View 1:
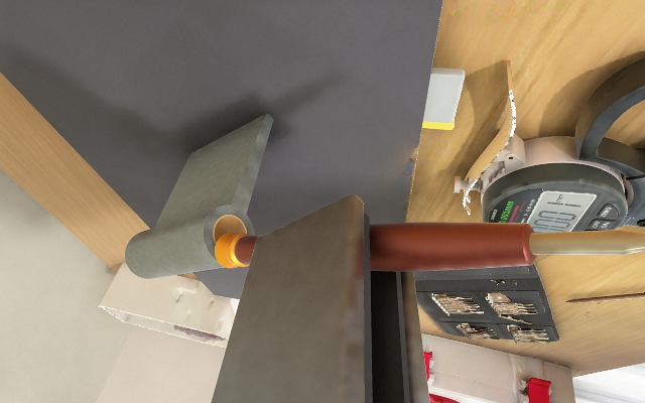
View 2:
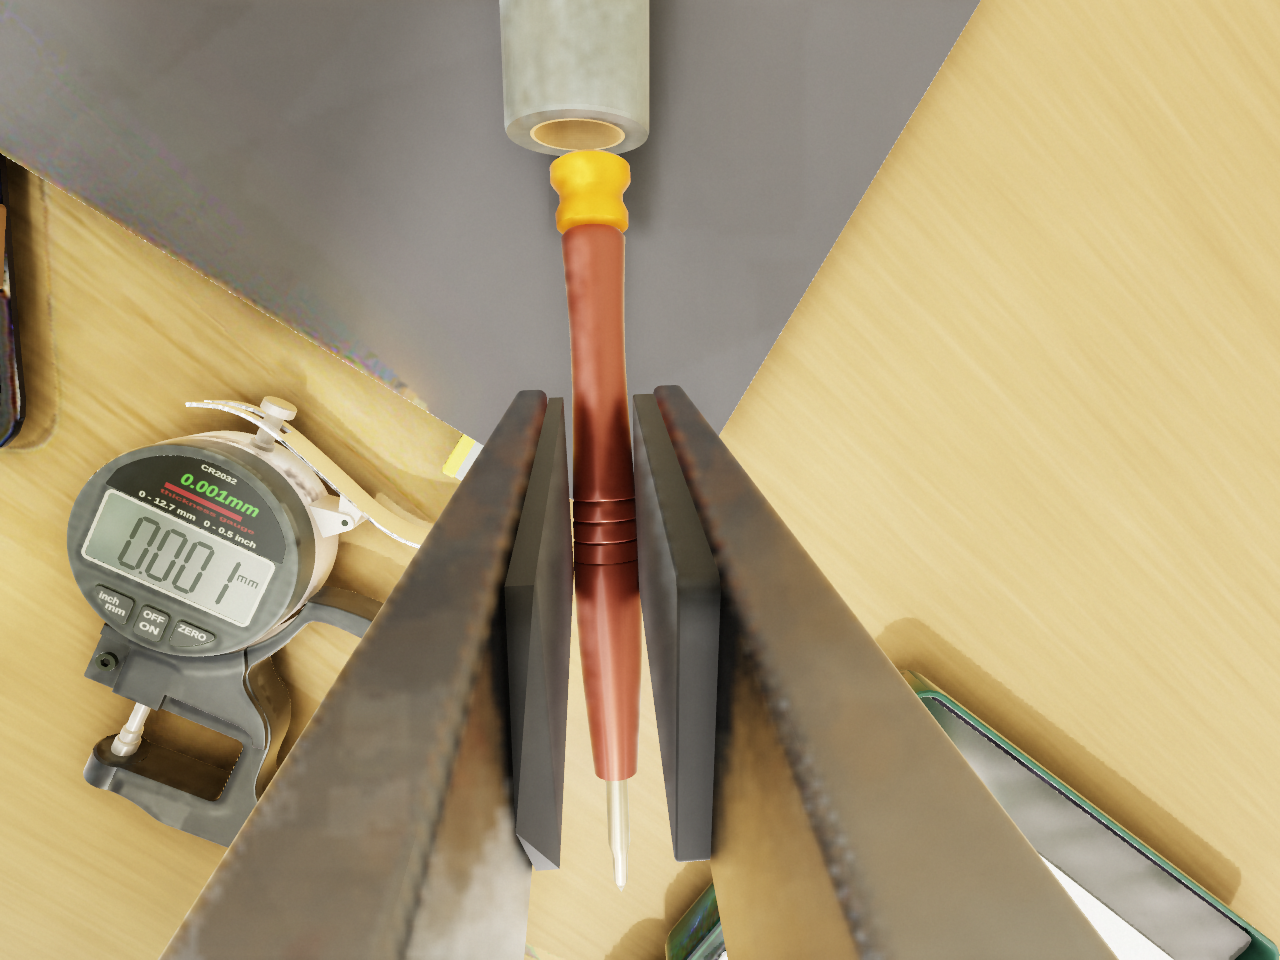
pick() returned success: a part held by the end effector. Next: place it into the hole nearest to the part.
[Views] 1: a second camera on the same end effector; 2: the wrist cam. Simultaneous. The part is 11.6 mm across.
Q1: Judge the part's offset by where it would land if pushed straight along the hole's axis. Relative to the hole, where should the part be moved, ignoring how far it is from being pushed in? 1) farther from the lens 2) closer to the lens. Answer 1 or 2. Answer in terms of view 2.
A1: 1

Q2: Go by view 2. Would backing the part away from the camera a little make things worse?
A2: No

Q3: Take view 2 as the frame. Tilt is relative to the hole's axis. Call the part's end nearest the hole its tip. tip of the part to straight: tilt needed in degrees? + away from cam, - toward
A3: -8°

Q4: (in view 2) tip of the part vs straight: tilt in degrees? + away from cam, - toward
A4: +8°

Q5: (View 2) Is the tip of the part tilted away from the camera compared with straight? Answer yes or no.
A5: yes

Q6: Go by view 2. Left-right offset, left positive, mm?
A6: -1.7 mm

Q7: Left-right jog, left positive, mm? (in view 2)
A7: 1.7 mm
